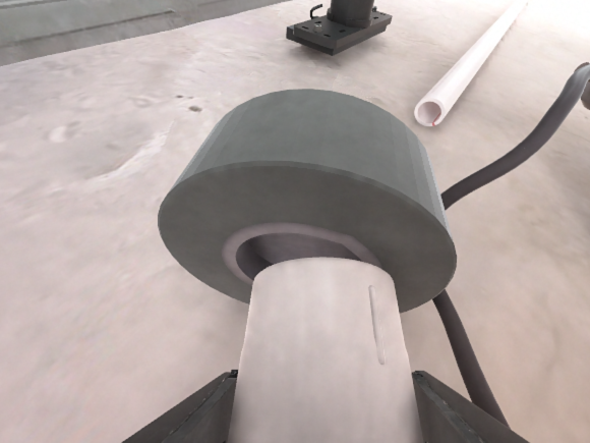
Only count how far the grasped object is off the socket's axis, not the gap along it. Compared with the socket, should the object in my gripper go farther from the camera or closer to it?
It should go farther from the camera.

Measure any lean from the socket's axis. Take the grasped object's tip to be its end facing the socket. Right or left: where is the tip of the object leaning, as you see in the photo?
left

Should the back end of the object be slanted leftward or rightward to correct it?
It should be slanted leftward.

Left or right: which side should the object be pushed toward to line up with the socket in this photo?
left

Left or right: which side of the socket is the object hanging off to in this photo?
right

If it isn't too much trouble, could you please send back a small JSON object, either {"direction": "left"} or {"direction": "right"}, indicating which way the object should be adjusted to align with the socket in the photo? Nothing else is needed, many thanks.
{"direction": "left"}

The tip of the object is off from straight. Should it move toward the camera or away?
away

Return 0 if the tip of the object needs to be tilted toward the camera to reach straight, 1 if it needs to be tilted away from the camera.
1
